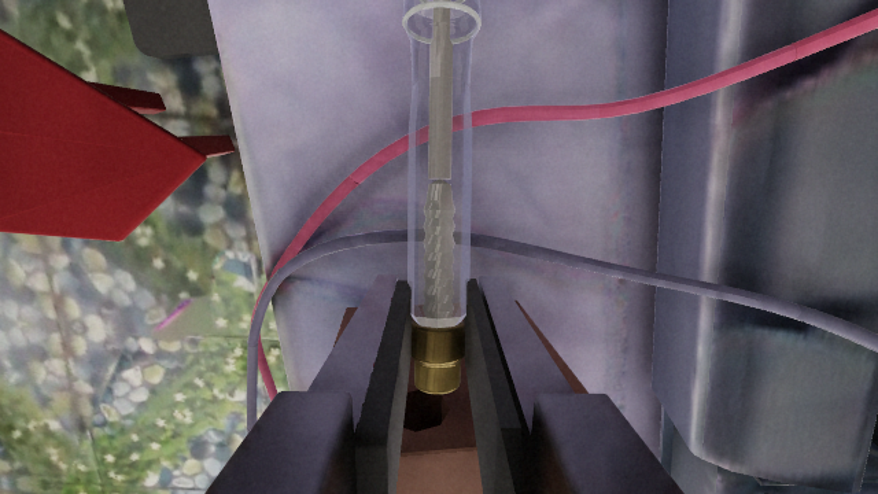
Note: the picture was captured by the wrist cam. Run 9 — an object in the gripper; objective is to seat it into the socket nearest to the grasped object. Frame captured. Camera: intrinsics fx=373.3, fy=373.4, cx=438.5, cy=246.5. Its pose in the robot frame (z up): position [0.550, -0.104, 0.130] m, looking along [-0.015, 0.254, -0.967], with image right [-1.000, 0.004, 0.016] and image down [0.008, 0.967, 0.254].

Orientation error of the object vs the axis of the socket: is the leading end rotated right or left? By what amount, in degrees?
1 deg left

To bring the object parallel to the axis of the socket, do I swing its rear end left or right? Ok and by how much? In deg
1 deg left

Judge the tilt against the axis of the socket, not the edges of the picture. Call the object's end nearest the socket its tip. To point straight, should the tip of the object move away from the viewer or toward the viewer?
away

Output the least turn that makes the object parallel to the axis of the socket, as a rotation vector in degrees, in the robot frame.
[-10, 0, 1]

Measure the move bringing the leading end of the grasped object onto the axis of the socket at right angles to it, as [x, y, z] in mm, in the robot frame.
[4.0, 0.0, -4.7]

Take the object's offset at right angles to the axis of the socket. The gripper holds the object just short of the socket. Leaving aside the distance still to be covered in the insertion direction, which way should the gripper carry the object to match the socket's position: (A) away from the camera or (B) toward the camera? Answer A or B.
A

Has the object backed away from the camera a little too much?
No

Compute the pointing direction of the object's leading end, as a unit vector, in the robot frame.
[0.02, 0.98, 0.18]

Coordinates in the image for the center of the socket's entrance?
(418,408)

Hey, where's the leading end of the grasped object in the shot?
(437,387)

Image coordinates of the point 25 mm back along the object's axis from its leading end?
(438,262)

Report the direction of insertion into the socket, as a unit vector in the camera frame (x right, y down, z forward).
[0.00, 0.97, 0.25]

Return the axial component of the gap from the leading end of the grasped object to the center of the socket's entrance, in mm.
8.6

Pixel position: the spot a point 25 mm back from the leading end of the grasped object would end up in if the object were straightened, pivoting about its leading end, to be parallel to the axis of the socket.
(436,268)

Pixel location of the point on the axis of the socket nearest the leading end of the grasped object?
(418,373)
